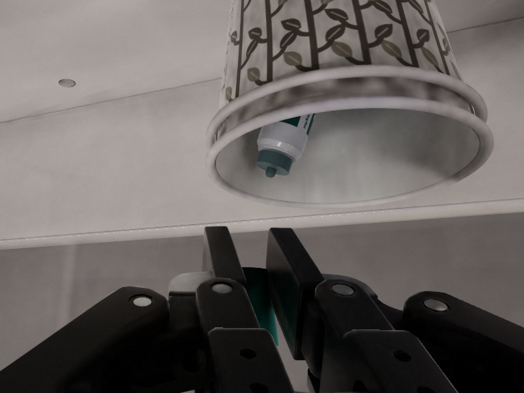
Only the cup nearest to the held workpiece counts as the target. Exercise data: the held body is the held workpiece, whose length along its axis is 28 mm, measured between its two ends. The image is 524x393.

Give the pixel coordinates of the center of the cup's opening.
(338, 168)
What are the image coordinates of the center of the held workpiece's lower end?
(245, 270)
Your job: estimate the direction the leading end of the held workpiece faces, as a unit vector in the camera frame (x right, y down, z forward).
[0.03, -0.94, 0.33]
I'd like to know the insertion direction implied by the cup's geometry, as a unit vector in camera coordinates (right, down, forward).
[0.05, -0.92, 0.40]
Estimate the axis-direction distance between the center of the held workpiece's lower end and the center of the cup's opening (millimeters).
35 mm
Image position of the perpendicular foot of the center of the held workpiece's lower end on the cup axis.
(347, 272)
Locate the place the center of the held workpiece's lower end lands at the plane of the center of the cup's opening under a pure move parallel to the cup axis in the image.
(243, 168)
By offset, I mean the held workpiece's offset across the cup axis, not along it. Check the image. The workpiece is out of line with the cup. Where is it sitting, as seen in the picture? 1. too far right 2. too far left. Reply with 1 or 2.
2
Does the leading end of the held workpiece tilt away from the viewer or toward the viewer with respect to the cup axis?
Toward
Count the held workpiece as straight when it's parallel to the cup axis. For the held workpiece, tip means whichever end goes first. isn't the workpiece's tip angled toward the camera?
yes
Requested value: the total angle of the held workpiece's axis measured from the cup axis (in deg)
5°
